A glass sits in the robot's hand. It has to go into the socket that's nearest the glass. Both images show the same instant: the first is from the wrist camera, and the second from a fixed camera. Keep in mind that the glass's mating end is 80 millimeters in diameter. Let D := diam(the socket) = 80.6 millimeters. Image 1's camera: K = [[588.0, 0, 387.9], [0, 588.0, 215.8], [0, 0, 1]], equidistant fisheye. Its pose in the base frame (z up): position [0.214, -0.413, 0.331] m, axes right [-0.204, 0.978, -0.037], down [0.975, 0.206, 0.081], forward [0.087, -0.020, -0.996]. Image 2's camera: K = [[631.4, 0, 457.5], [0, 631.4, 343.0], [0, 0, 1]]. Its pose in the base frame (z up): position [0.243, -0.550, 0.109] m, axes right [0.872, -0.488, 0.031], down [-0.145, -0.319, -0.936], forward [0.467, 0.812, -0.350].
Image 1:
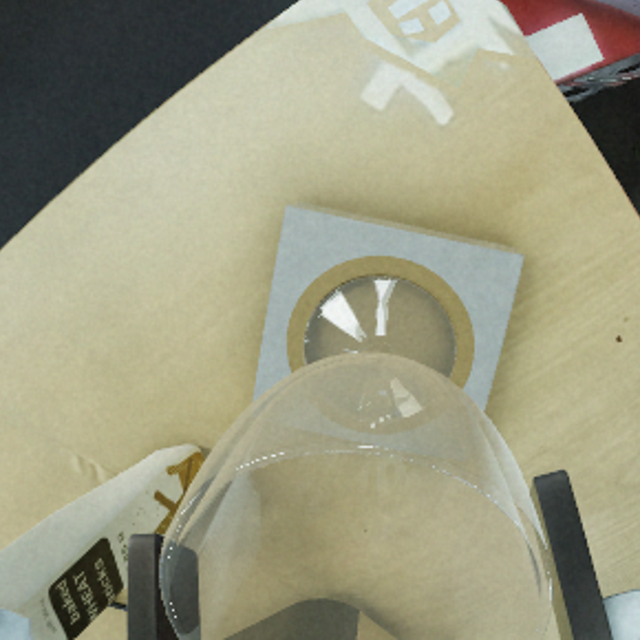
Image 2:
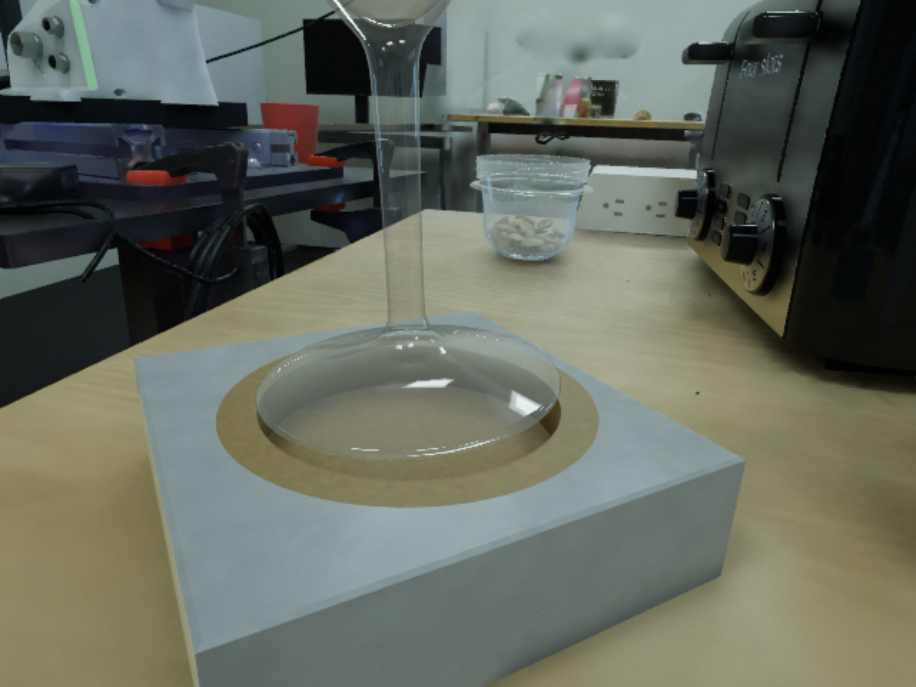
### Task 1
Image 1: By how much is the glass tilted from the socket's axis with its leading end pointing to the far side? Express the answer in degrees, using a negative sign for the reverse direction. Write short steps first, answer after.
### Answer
If it were straight, the glass would be seen about 18° from end-on
It's seen about 15° from end-on
Its rear end leans 18 - 15 = 3° to the near side, so its leading end points to the far side
=> 3

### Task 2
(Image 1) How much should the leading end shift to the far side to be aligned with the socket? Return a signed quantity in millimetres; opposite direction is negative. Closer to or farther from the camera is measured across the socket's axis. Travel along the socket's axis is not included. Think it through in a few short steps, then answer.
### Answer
Image 1: leading end at (379,351), socket at (379,349)
Image 2: leading end at (410,382), socket at (411,398)
Let g be the gap along the axis, d the offset away from image 1's camera, and s the offset to the right in image 1
s ≈ 0.1 mm
In image 1 it looks 1.3 mm out along the axis: 0.31 g + 0.95 d = 1.3
In image 2 it looks 4.4 mm out along the axis: 0.9 g + 0.2 d + 0.38 s = 4.4
Solving: g = 4.9 mm, d = -0.2 mm
=> 0.2

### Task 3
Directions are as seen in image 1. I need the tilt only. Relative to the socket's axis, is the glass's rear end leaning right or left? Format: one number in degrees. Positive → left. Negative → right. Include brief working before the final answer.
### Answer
Leading end at (379,351)
50 mm back along its center line: (376,380)
If it were straight, that would be at (373,386)
The difference has a component of 1.8 px right
At about 2.29 px/mm, that's 1.8 / 2.29 = 0.8 mm
Its rear end leans asin(0.8 / 50) = 1° that way, so its leading end points left
=> -1
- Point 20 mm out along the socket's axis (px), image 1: (377,361)
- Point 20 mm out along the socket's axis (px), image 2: (412,329)
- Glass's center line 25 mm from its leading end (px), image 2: (405,293)
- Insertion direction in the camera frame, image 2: [-0.03, 0.94, 0.35]
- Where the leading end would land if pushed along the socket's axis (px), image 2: (410,398)
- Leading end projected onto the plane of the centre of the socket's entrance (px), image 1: (379,348)
